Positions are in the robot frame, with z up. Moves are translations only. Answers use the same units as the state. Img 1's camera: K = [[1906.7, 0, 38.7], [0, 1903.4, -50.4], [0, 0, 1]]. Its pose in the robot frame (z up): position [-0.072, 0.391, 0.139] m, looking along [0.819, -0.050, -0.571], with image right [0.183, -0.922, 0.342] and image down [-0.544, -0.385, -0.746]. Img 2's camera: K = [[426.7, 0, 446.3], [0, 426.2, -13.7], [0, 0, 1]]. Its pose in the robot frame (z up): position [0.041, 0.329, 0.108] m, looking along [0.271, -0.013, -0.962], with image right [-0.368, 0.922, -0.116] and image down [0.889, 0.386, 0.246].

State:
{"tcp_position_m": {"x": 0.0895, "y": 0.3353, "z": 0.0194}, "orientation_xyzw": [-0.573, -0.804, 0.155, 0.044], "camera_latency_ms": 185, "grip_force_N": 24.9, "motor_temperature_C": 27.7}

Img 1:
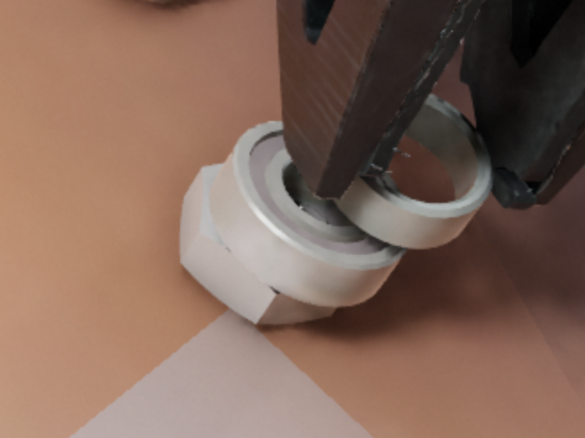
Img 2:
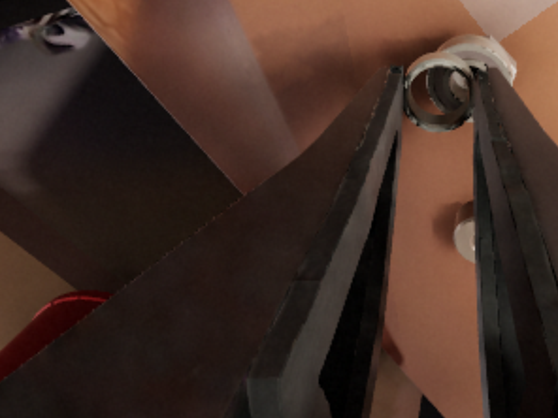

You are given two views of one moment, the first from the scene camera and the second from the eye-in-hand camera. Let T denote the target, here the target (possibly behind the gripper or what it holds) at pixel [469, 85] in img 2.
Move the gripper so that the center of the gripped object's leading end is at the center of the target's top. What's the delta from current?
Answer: {"x": -0.0020, "y": 0.0068, "z": -0.0027}
